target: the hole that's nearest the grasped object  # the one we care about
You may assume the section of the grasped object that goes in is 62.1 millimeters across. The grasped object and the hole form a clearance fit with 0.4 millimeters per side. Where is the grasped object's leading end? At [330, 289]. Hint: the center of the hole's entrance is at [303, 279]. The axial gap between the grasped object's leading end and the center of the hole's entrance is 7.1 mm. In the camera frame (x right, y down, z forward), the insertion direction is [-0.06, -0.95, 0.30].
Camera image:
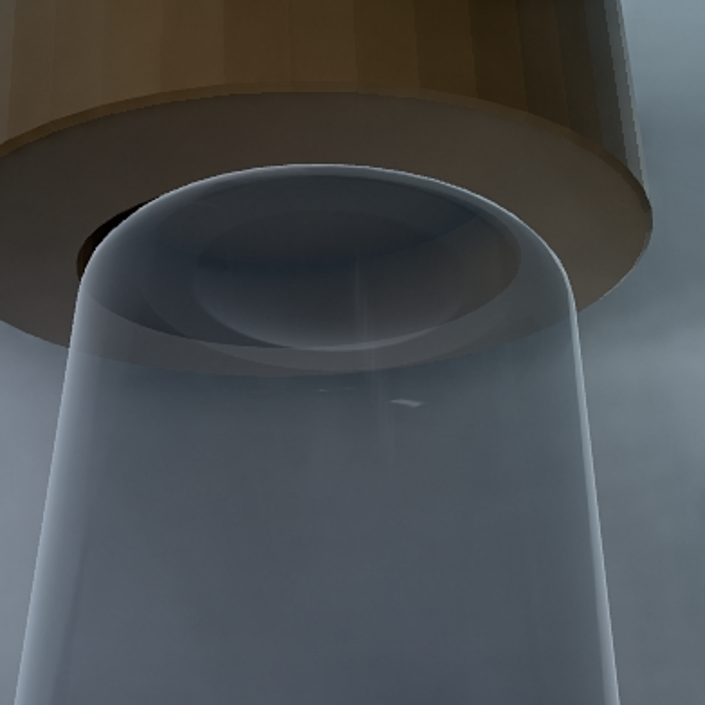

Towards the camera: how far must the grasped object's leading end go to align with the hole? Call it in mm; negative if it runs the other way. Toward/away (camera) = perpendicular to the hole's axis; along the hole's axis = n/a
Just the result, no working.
-13.3

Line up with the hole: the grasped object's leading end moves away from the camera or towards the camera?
Away

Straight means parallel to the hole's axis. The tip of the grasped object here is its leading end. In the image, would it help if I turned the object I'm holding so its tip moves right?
No

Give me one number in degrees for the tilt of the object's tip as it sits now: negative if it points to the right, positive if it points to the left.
-3°

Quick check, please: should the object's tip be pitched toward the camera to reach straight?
Yes

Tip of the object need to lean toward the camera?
Yes

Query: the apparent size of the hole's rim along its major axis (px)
444 px

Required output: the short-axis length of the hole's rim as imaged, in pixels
172 px

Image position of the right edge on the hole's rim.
[517, 272]

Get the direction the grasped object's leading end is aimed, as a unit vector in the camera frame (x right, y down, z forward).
[-0.01, -0.90, 0.44]

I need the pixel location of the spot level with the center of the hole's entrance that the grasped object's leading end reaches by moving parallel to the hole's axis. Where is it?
[328, 240]

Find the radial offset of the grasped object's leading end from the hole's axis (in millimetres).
13.8 mm
